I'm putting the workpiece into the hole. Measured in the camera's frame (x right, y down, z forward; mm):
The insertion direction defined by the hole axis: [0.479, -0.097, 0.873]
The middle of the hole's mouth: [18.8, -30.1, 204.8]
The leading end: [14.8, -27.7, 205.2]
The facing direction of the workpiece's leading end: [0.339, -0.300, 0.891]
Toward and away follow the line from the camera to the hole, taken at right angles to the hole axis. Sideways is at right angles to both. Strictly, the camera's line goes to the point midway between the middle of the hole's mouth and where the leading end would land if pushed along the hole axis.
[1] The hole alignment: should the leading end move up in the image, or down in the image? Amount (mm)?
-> Up, 2.6 mm

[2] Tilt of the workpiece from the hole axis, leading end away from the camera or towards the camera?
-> Away

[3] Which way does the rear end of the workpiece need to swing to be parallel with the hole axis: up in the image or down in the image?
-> Up

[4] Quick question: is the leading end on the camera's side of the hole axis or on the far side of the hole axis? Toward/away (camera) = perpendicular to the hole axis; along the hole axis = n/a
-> Far side
